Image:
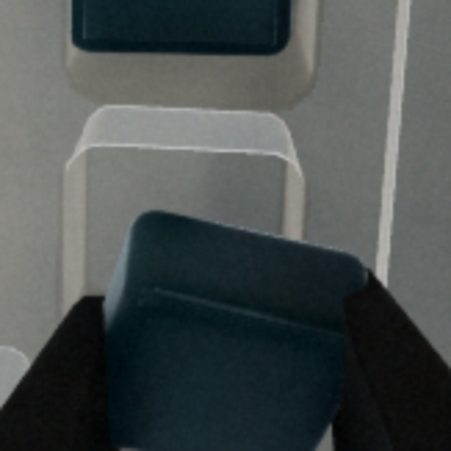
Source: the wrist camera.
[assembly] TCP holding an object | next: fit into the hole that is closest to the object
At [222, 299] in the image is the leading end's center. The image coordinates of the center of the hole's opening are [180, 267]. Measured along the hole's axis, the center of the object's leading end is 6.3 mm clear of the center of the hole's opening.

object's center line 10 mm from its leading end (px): [220, 399]
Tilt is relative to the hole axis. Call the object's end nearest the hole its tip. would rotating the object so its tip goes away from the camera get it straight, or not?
yes
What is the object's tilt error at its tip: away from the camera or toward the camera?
The tip is off by 19° toward the camera.
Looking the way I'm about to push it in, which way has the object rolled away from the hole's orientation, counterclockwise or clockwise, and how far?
Clockwise, 13°.
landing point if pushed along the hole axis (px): [222, 262]
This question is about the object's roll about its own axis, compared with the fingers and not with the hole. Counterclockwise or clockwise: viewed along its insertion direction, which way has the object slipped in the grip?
It has slipped clockwise in the grip.
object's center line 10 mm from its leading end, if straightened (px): [222, 367]
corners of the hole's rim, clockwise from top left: [62, 144], [309, 157], [293, 384], [57, 372]
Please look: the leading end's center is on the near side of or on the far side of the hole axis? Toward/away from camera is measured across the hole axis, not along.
near side
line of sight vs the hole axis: 30 deg
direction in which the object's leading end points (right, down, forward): [0.03, -0.53, 0.85]
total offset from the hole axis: 3.9 mm
